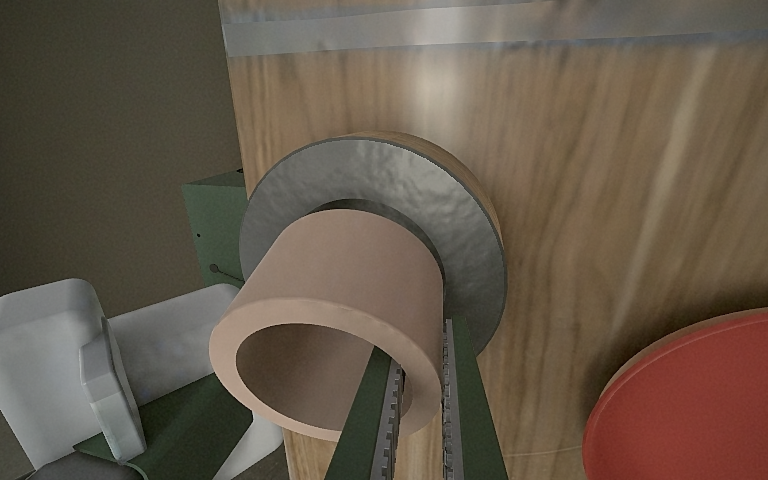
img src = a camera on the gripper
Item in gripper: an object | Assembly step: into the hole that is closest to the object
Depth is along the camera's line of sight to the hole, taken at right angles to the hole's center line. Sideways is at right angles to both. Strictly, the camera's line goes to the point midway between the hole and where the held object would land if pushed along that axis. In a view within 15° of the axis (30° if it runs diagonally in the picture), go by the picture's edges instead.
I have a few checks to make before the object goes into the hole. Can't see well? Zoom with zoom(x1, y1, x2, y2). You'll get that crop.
zoom(200, 150, 530, 480)
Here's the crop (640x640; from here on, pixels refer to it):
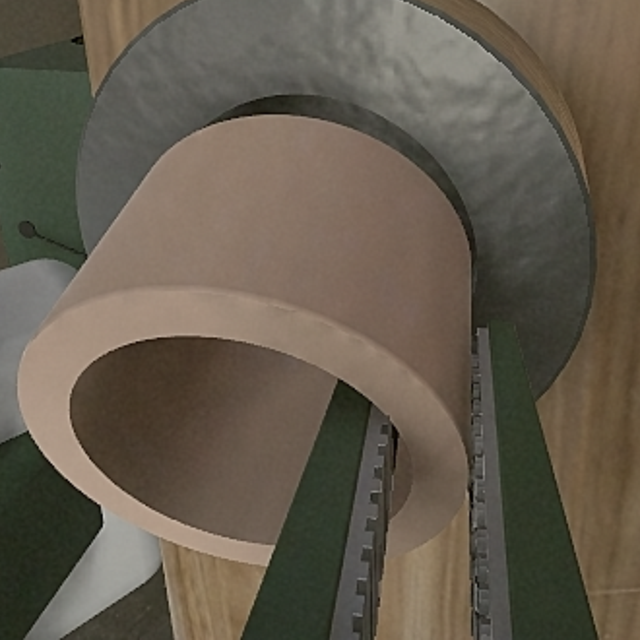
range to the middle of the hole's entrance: 16.5 cm
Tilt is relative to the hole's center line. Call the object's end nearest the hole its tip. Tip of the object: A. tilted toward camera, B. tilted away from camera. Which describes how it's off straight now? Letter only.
A
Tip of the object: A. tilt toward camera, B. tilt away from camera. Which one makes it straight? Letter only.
B
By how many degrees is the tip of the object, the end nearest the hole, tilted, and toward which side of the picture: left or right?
11.9° to the left
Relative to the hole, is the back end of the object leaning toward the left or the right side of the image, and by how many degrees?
Toward the right side, 11.9 degrees
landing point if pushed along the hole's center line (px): (313, 241)
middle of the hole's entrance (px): (311, 253)
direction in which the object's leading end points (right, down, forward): [0.14, -0.57, 0.81]
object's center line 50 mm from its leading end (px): (238, 456)
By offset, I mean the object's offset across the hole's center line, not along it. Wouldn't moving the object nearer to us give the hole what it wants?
No
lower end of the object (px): (300, 260)
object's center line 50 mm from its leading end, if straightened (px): (201, 404)
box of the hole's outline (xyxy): [163, 95, 476, 388]
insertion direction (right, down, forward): [0.25, -0.36, 0.90]
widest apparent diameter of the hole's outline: 329 px
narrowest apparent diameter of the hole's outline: 276 px
